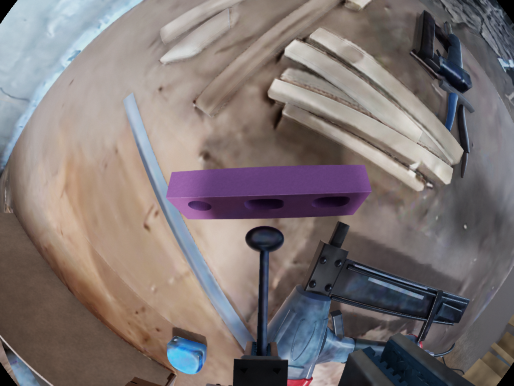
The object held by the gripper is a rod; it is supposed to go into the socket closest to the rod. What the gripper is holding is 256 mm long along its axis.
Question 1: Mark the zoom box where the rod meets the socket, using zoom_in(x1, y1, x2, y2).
zoom_in(160, 136, 410, 386)
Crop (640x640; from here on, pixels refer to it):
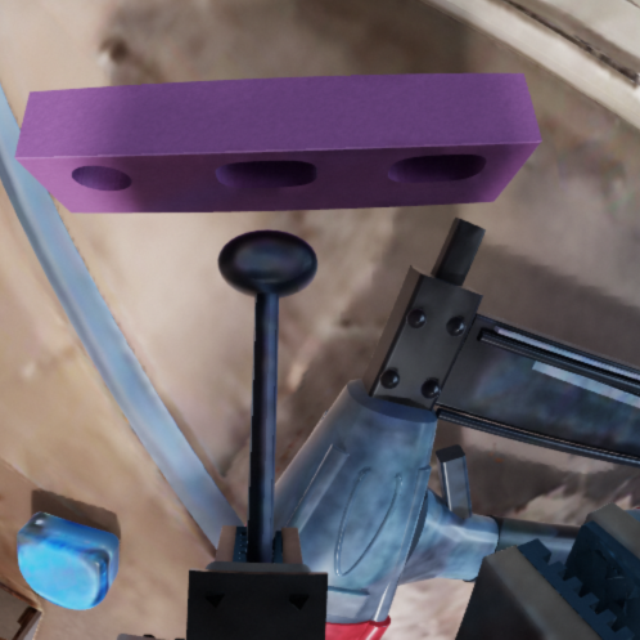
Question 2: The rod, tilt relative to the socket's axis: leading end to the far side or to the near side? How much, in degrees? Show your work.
If it were straight, the rod would be seen about 72° from end-on
It's seen about 68° from end-on
Its back end leans 72 - 68 = 4° to the near side, so its leading end points to the far side
Answer: far side, 4°
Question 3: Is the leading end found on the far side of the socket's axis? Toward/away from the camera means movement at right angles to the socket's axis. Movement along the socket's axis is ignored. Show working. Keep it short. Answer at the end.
Leading end at (267, 234), socket at (266, 175)
Gap along the axis ≈ 20.4 mm
Pushed straight in, it lands at (267, 187)
Its miss has a component of 12.6 px to the far side
Scale that way ≈ 0.99 px/mm
Offset = 12.6 / 0.99 = 12.7 mm
Answer: yes
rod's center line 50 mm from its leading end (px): (264, 357)
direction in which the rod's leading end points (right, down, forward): [0.04, -0.85, 0.52]
